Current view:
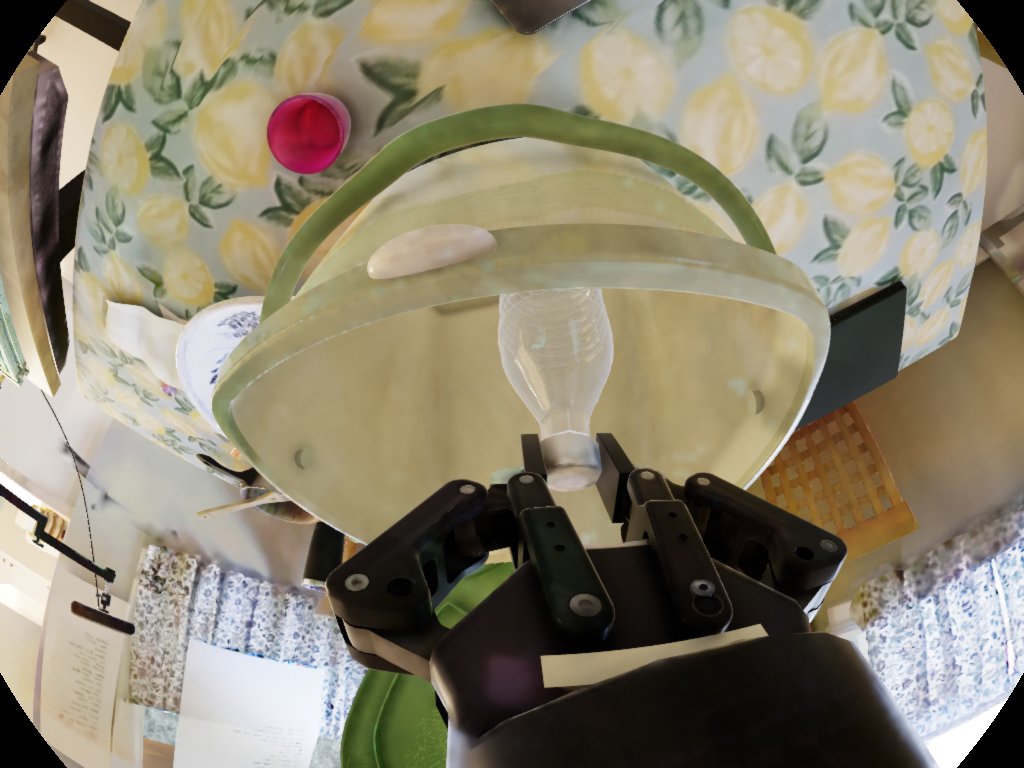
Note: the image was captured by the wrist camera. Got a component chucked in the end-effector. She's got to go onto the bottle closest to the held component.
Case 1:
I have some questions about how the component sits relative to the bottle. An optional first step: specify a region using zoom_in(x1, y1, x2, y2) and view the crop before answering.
zoom_in(510, 380, 640, 510)
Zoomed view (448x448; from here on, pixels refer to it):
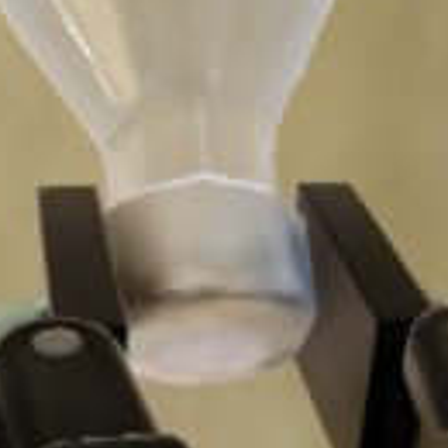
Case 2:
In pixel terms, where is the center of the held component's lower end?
(194, 237)
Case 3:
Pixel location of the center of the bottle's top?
(194, 220)
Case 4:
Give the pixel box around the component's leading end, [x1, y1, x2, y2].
[80, 177, 307, 290]
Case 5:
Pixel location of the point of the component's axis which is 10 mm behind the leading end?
(201, 310)
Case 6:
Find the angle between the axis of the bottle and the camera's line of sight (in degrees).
60 degrees
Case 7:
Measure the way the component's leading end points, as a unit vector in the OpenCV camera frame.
[-0.01, -0.78, 0.62]
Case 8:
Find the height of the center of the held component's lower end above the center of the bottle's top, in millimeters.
8.4 mm
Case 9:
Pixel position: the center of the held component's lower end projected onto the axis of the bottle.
(199, 276)
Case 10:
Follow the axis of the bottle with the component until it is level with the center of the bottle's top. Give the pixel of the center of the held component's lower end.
(189, 180)
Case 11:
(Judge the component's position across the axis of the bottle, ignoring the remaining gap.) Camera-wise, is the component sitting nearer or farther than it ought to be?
nearer
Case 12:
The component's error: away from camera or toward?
Toward the camera.
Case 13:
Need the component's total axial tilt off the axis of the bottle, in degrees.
1 degree
